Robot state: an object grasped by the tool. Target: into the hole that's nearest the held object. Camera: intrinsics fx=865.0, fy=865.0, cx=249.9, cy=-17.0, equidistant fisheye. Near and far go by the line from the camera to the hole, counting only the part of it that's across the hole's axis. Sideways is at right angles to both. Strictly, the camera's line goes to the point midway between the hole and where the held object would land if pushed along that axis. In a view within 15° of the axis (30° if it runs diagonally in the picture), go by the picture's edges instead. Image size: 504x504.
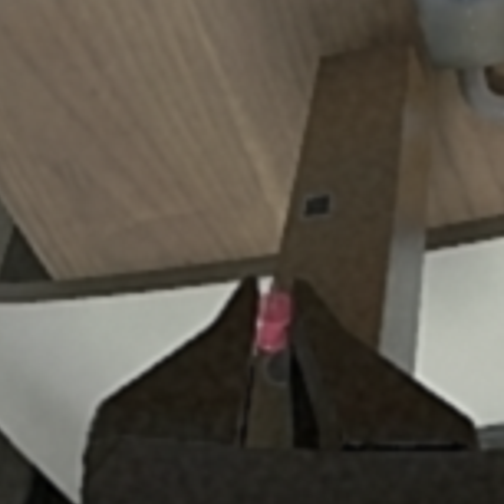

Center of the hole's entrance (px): (286, 364)
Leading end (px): (270, 338)
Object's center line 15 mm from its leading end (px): (274, 302)
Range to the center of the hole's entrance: 21.0 cm
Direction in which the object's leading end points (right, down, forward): [-0.04, 0.82, 0.57]
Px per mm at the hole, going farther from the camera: 3.3
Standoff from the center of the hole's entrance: 11 mm
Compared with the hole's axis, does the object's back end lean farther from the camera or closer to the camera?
Closer
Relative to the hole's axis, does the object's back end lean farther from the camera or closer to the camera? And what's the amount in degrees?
15 degrees closer
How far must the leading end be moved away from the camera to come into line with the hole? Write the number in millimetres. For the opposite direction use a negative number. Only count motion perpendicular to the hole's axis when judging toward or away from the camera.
0
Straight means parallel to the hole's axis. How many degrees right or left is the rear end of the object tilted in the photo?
20° right.
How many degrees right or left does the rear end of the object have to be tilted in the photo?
20° left.
